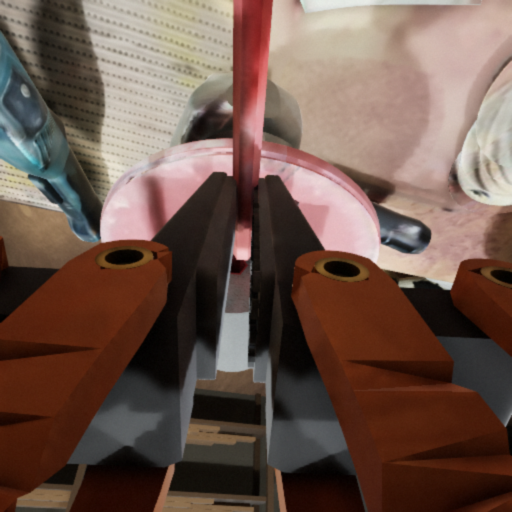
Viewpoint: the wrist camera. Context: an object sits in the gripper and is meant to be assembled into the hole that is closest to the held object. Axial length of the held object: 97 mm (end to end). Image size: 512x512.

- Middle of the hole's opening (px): [234, 264]
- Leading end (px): [242, 252]
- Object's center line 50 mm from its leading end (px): [247, 130]
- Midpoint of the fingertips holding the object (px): [244, 211]
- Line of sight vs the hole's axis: 37 degrees
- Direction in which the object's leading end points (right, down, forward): [-0.05, 0.61, 0.79]
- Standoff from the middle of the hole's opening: 2.3 mm
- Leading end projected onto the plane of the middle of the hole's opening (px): [242, 256]

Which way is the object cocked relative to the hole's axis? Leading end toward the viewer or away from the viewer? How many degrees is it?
0 degrees

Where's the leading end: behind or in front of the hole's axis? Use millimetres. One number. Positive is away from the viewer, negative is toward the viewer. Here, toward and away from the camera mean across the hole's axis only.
3.7
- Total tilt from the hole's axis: 1 degree
